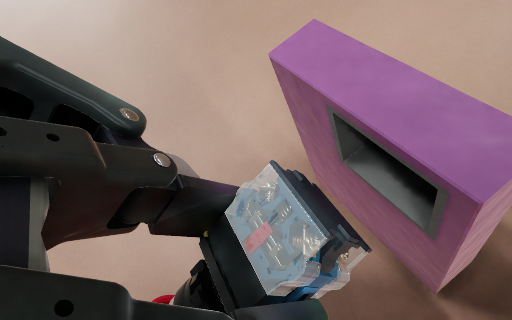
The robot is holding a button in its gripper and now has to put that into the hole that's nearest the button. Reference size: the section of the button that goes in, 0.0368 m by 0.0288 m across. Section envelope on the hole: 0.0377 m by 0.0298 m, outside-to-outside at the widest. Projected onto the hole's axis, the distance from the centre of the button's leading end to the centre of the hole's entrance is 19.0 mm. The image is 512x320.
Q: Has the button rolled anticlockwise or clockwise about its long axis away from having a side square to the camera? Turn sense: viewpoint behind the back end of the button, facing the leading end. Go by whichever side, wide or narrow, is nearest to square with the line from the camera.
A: Anticlockwise
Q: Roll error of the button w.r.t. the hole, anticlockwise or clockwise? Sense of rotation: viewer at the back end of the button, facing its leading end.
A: Anticlockwise
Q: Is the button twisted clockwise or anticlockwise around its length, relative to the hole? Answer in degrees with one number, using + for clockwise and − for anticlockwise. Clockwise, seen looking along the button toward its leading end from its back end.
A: -5
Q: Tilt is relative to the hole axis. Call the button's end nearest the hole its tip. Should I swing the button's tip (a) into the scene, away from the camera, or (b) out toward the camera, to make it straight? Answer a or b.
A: a
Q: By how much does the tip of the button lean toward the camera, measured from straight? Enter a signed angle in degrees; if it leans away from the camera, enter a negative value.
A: 20°
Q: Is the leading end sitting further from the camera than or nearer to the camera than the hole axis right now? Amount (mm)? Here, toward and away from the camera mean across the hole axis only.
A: Further, 2.5 mm
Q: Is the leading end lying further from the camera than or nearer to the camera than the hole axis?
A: Further
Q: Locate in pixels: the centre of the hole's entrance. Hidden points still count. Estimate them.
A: (380,172)
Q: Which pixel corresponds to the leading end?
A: (324,201)
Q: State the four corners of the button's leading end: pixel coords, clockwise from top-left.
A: (274,156), (318,182), (375,247), (333,231)
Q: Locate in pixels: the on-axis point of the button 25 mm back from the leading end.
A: (272,253)
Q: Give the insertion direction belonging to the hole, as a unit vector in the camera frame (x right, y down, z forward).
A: [0.78, -0.62, 0.08]
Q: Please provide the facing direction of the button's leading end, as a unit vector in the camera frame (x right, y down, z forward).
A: [0.65, -0.73, -0.23]
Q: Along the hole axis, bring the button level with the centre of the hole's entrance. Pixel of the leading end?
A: (369,164)
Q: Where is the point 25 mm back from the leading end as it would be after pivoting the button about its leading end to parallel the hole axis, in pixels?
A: (263,252)
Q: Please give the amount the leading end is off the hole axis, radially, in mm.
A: 4.6 mm
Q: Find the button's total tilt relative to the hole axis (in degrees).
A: 21°
